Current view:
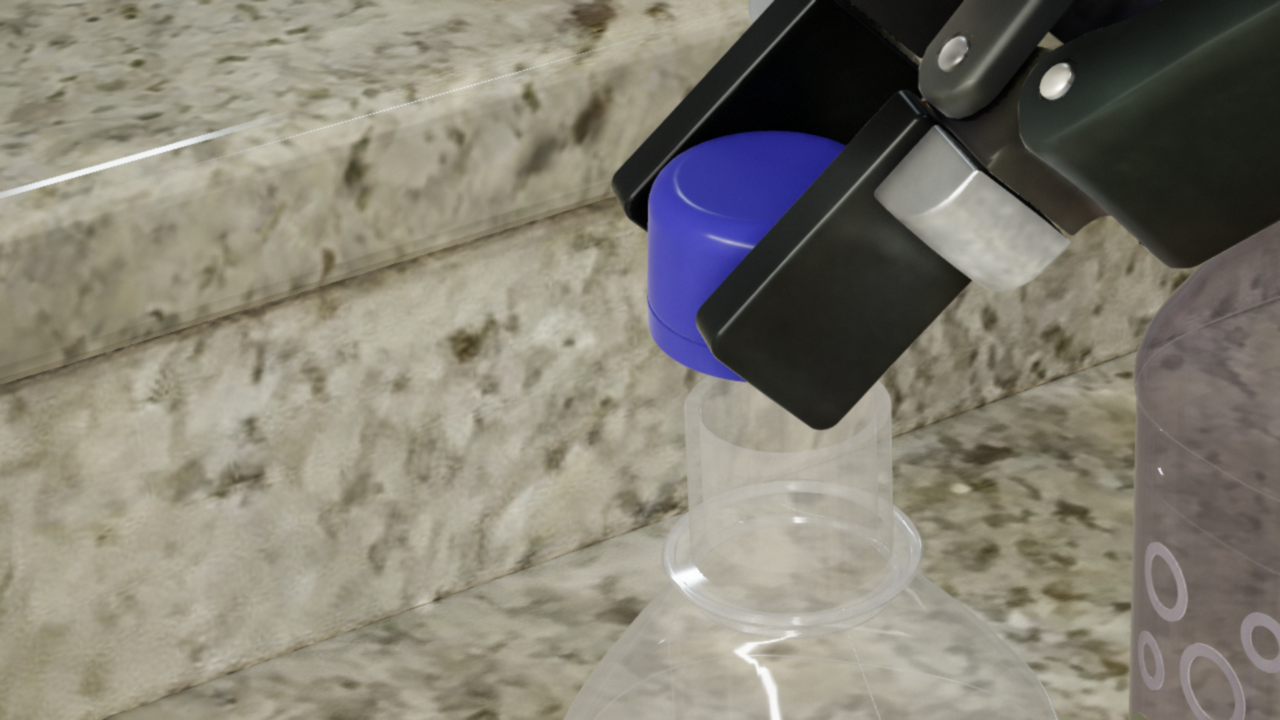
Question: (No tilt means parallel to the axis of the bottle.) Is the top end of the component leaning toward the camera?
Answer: Yes
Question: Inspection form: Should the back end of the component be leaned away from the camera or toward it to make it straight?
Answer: The back end should be leaned 2° away from the camera.
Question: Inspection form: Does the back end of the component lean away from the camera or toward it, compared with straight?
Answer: The back end leans 2° toward the camera.
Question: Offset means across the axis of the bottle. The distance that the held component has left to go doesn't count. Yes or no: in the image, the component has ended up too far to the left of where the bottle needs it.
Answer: Yes
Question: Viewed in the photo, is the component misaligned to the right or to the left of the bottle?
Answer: Left
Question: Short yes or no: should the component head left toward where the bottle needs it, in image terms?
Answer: No
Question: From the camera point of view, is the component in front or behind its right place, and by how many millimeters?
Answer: Behind, 6 mm
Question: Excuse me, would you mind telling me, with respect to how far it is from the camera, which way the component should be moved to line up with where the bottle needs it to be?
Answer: Nearer the camera
